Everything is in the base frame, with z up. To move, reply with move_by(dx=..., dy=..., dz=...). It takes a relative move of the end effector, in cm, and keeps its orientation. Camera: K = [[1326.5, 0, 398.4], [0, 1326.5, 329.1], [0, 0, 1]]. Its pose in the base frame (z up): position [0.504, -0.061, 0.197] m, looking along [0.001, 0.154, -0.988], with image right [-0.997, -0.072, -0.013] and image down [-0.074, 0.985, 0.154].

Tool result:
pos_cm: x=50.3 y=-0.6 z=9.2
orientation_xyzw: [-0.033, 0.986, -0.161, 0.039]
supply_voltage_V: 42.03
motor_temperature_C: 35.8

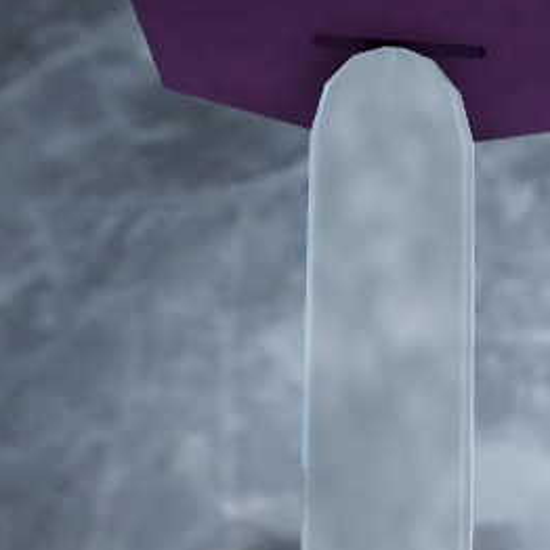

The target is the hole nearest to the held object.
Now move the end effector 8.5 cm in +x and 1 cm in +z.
move_by(dx=8.5, dy=0.0, dz=1.0)
